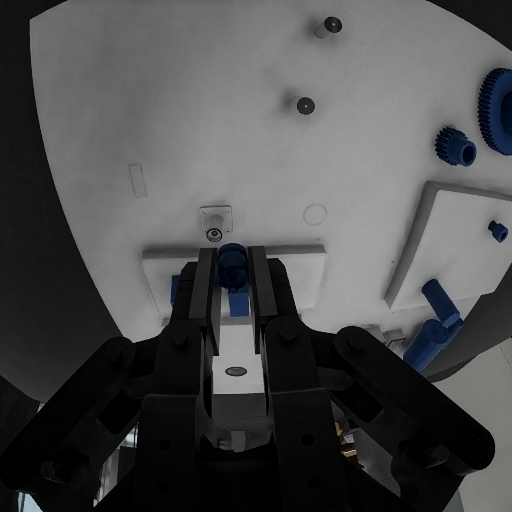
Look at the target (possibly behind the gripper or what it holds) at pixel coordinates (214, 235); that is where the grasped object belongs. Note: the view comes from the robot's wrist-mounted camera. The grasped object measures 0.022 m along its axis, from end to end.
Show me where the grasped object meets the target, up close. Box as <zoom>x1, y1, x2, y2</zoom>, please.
<zoom>180, 180, 310, 310</zoom>
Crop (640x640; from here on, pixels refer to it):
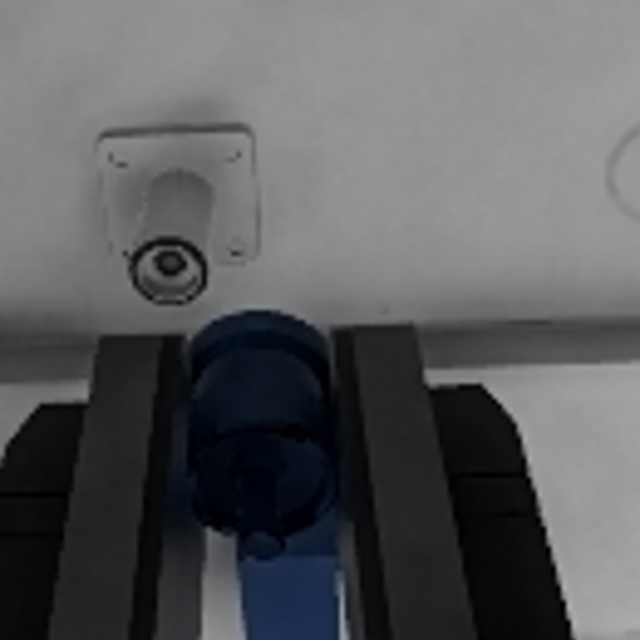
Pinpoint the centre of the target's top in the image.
(168, 274)
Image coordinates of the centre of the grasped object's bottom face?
(258, 373)
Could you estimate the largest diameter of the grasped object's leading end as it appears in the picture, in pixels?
160 px
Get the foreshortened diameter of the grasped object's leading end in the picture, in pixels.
128 px
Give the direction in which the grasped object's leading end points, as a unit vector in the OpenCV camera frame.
[-0.07, -0.60, 0.80]
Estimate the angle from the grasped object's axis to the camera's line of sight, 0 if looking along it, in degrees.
37°
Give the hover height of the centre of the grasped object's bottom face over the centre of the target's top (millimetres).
21 mm
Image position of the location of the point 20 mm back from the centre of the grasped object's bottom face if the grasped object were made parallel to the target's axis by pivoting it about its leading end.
(255, 529)
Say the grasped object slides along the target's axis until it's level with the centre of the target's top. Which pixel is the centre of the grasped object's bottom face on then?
(262, 248)
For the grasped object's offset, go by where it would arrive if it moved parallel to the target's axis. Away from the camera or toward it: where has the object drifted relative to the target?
Toward it
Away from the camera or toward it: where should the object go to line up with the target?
Away from it
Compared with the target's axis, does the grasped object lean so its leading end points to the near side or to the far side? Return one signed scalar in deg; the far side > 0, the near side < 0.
1
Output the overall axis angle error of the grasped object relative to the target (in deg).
1°
